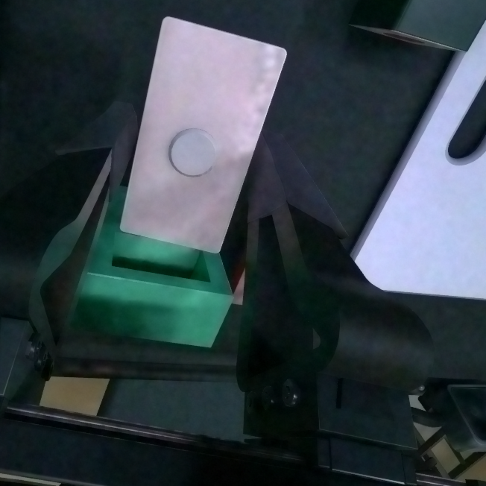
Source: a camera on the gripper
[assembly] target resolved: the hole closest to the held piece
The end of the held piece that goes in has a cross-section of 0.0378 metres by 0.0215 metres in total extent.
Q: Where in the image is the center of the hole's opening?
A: [160, 255]

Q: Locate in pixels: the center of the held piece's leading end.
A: [170, 229]

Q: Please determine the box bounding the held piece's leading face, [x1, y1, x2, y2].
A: [118, 205, 215, 256]

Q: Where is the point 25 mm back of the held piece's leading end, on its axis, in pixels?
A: [186, 171]

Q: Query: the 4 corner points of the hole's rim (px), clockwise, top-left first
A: [115, 231], [201, 247], [210, 282], [111, 265]

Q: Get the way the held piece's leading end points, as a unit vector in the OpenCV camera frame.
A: [-0.23, 0.84, 0.48]

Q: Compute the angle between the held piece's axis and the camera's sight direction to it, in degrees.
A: 61 deg

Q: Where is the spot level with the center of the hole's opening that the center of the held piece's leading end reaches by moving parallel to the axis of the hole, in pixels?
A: [157, 270]

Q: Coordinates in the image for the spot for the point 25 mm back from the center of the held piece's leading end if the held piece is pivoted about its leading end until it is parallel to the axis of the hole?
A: [188, 172]

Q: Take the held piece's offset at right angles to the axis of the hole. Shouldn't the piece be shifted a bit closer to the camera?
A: No

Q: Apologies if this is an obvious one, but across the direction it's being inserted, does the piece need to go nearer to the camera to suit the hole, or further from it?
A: further

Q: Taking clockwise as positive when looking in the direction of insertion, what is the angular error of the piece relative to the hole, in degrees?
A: 11°

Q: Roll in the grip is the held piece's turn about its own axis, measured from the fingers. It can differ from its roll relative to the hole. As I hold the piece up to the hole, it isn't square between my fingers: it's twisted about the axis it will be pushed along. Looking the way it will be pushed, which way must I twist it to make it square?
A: Counterclockwise

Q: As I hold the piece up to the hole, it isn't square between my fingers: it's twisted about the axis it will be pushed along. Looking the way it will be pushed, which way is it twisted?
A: Clockwise

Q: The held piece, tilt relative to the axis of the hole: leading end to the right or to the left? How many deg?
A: right, 1 deg
